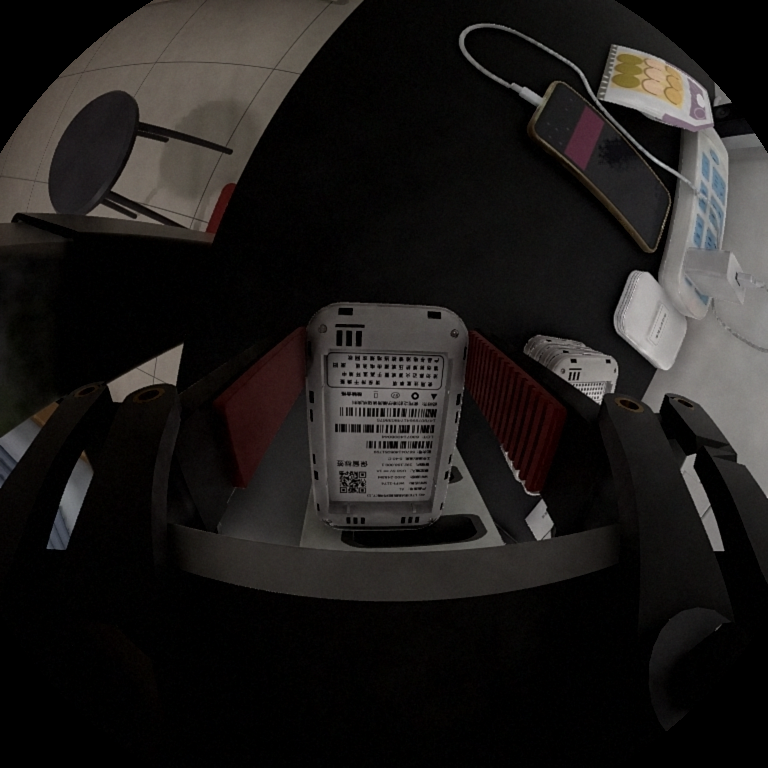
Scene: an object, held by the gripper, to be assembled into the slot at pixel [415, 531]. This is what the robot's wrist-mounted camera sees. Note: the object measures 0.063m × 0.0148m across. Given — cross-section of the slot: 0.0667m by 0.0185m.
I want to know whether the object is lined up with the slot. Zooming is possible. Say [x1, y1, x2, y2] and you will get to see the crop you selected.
[110, 270, 510, 670]
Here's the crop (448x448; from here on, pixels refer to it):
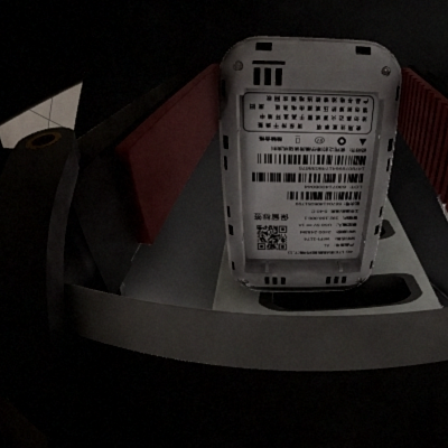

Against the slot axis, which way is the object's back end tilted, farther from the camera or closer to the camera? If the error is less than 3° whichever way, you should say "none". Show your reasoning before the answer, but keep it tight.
Leading end at (300, 285)
50 mm back along its center line: (305, 194)
If it were straight, that would be at (304, 196)
The difference has a component of 2.0 px farther from the camera
At about 1.36 px/mm, that's 2.0 / 1.36 = 1.5 mm
Its back end leans asin(1.5 / 50) = 2° that way, so its leading end points closer to the camera
Final answer: none
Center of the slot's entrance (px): (342, 292)
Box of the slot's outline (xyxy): [271, 276, 411, 308]
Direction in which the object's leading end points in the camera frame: [-0.04, 0.95, 0.32]
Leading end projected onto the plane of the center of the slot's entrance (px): (300, 291)
